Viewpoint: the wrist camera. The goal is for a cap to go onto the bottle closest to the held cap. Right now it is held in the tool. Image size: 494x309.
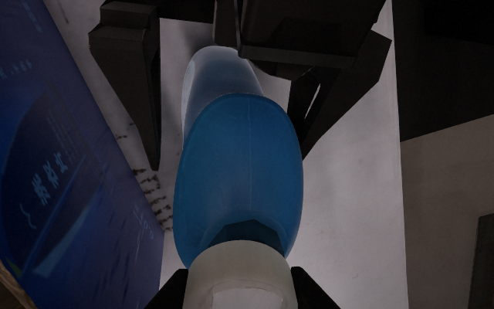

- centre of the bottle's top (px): x=249, y=271
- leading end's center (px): x=239, y=280
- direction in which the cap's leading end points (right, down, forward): [-0.04, -0.45, 0.89]
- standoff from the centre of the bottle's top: 8.4 mm
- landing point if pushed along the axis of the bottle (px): x=236, y=261

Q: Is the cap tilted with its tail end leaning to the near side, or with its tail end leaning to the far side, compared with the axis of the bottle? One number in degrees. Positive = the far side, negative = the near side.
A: 1

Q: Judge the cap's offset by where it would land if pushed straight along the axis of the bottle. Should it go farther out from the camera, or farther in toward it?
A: Farther out from the camera, 5.4 mm.

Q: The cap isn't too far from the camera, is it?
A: No, it isn't.

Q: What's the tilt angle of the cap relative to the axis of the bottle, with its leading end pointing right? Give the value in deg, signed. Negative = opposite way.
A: 6
